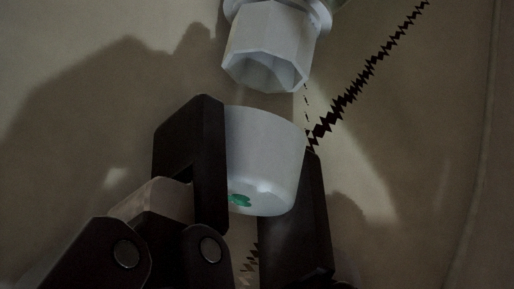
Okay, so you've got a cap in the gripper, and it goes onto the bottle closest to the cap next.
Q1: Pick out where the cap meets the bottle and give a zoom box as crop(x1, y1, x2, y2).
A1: crop(170, 0, 410, 240)
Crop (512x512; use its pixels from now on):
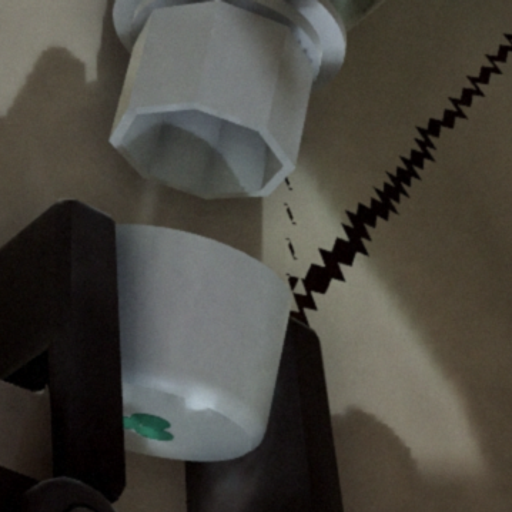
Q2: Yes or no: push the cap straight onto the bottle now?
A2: No. Shift the cap 2 mm towards the camera. Then push it straight on.
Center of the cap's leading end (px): (174, 282)
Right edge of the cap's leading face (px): (289, 310)
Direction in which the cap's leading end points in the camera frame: [0.21, -0.90, 0.38]
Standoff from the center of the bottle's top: 17 mm
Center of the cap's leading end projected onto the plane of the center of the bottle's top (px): (202, 164)
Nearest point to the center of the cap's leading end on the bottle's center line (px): (172, 273)
